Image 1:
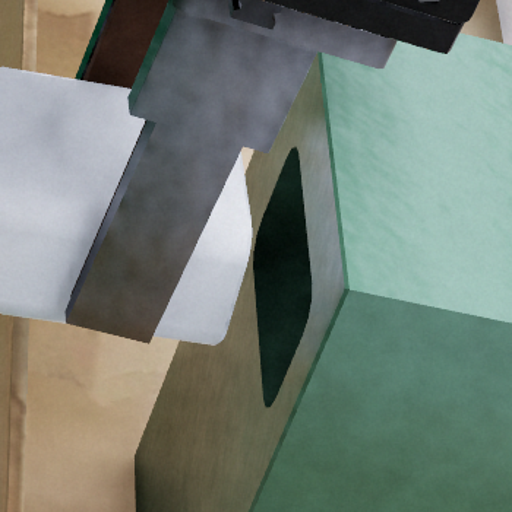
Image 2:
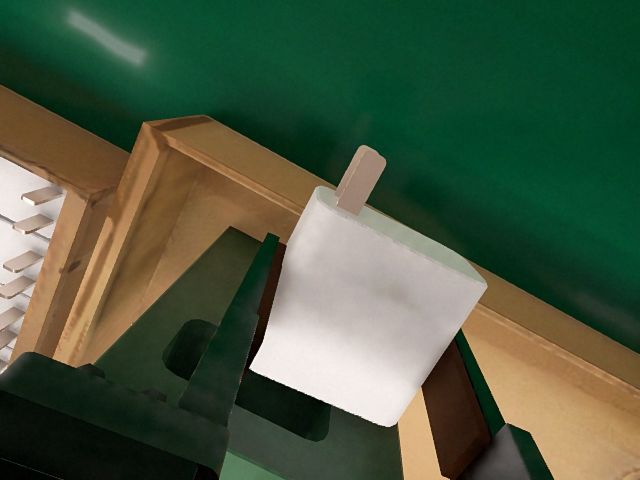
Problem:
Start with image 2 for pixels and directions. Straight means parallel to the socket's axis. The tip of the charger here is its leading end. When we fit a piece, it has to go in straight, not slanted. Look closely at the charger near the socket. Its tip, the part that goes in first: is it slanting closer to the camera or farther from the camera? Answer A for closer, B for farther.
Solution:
A
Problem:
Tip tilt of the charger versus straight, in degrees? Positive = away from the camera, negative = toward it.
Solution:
-2.8°
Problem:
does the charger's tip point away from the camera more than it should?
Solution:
no
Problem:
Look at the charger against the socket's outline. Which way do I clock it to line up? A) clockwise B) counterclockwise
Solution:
A
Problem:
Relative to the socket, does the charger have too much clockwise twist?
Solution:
No.
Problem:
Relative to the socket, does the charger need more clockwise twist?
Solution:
Yes.
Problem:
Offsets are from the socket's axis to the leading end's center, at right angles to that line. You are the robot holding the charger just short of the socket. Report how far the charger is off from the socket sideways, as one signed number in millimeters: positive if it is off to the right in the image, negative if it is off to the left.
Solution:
+16.0 mm
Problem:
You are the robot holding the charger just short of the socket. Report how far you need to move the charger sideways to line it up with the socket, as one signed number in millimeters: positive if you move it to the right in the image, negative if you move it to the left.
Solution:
-16.0 mm
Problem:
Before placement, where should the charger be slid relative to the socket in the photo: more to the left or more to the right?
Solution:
It should be slid more to the left.
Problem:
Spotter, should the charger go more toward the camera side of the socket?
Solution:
Yes
